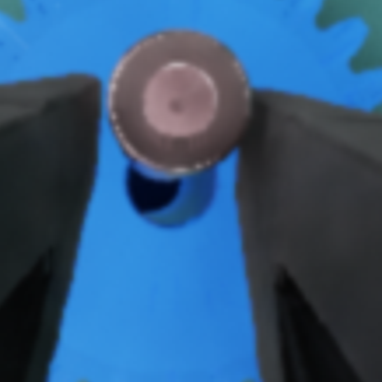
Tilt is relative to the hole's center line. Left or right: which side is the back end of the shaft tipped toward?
Left

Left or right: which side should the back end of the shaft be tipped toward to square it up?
Right

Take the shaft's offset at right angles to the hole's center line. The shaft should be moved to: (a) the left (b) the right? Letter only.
b

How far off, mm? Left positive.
4 mm

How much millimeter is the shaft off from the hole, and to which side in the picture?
4 mm to the left

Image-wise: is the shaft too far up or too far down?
Too far up

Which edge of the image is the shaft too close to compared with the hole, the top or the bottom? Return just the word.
top
